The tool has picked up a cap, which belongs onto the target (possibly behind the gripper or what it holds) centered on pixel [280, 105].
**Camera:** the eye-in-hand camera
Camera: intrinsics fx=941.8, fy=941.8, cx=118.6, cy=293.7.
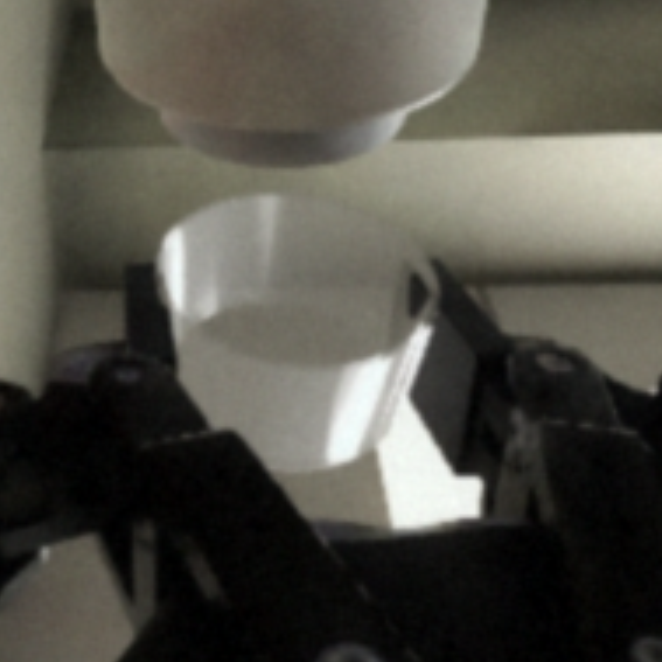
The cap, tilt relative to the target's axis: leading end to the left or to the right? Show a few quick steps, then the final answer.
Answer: Leading end at (295, 270)
20 mm back along its center line: (282, 357)
If it were straight, that would be at (289, 359)
The difference has a component of 7.3 px to the left
At about 5.7 px/mm, that's 7.3 / 5.7 = 1.3 mm
Its rear end leans asin(1.3 / 20) = 4° that way, so its leading end points to the right
So: right
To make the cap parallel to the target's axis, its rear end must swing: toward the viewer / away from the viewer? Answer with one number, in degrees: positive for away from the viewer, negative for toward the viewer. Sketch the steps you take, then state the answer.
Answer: Leading end at (295, 270)
20 mm back along its center line: (282, 357)
If it were straight, that would be at (289, 359)
The difference has a component of 1.3 px away from the viewer
At about 3.83 px/mm, that's 1.3 / 3.83 = 0.3 mm
Its rear end leans asin(0.3 / 20) = 1° that way, so its leading end points toward the viewer
So: -1
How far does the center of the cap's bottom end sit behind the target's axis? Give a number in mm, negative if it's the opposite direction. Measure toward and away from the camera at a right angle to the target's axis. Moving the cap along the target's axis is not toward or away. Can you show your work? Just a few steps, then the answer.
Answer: Leading end at (295, 270), target at (280, 105)
Gap along the axis ≈ 20.6 mm
Pushed straight on, it lands at (302, 162)
Its miss has a component of 56.6 px toward the viewer
Scale that way ≈ 3.16 px/mm
Offset = 56.6 / 3.16 = 17.9 mm
So: -17.9
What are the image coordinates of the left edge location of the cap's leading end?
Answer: (156, 256)
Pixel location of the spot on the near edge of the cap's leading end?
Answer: (291, 369)
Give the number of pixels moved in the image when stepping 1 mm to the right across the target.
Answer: 6.1
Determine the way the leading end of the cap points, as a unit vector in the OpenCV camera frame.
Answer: [0.00, -0.76, -0.65]
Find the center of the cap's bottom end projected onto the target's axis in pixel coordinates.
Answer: (275, 208)
